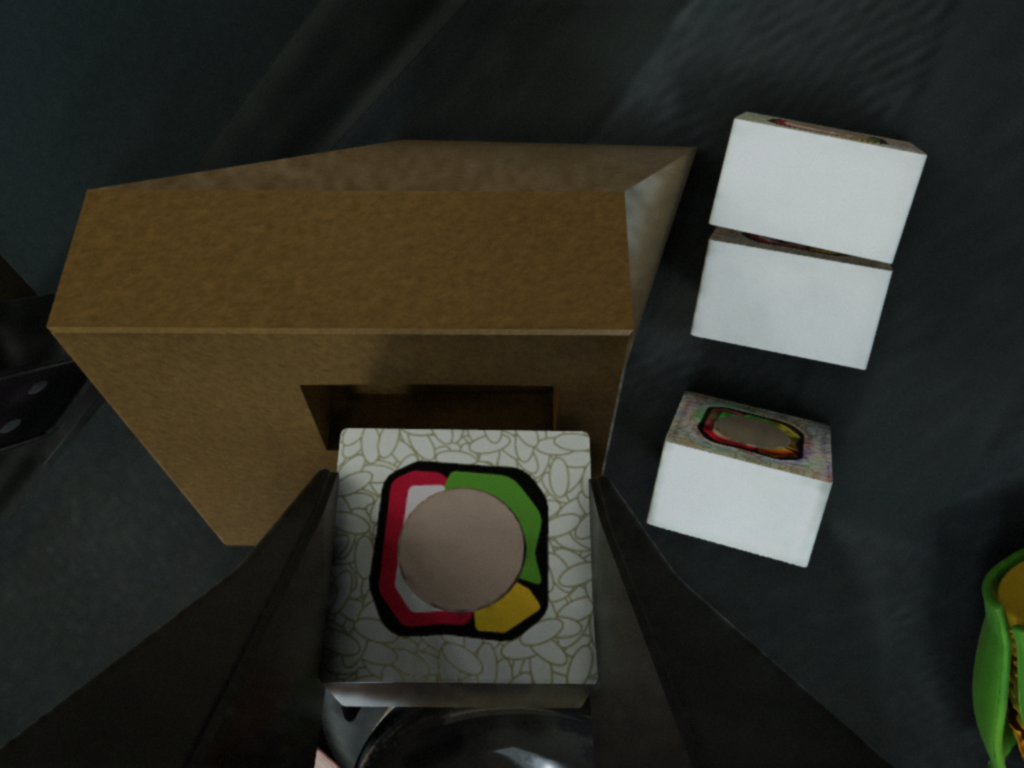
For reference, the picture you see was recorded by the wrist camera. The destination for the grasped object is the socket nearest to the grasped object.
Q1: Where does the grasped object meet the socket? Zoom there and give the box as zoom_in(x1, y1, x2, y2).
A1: zoom_in(170, 158, 780, 768)
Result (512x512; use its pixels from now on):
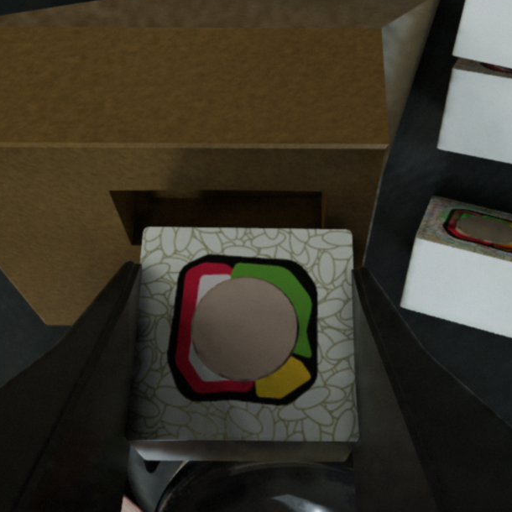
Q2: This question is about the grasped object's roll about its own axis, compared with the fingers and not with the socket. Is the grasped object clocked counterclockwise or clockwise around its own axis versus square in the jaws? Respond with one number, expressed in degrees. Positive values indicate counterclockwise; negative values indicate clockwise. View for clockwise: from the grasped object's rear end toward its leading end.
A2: 1
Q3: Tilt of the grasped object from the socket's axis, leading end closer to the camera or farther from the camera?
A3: closer
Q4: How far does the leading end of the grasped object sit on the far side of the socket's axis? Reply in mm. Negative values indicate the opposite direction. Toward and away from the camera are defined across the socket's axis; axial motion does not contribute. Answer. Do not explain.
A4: 1.6
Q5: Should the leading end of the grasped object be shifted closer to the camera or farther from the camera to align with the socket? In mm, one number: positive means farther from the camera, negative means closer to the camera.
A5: -1.6
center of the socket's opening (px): (222, 220)
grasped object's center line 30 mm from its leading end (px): (244, 413)
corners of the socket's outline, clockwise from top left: (108, 189), (327, 190), (322, 247), (131, 246)
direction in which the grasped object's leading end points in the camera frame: [0.00, -0.89, 0.46]
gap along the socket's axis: 5.4 mm
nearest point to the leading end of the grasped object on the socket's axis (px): (221, 246)
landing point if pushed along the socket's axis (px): (250, 225)
